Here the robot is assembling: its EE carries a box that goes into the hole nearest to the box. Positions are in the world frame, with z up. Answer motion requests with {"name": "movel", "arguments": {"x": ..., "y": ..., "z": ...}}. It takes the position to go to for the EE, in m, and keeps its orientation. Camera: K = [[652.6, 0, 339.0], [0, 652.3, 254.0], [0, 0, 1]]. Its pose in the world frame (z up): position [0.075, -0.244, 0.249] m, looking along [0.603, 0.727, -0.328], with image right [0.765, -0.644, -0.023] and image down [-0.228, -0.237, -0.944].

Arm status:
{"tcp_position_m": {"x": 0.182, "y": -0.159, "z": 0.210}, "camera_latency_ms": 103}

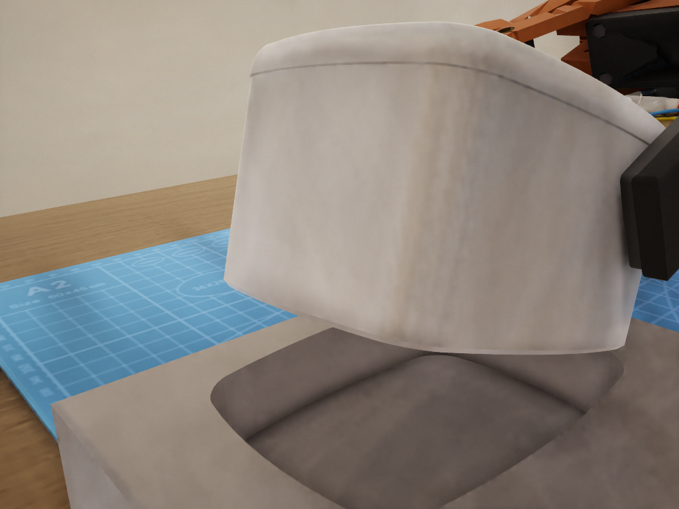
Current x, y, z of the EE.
{"x": 0.182, "y": -0.159, "z": 0.210}
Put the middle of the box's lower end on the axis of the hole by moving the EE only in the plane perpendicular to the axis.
{"name": "movel", "arguments": {"x": 0.180, "y": -0.158, "z": 0.210}}
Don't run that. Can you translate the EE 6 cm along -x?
{"name": "movel", "arguments": {"x": 0.122, "y": -0.159, "z": 0.210}}
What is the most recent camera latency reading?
103 ms
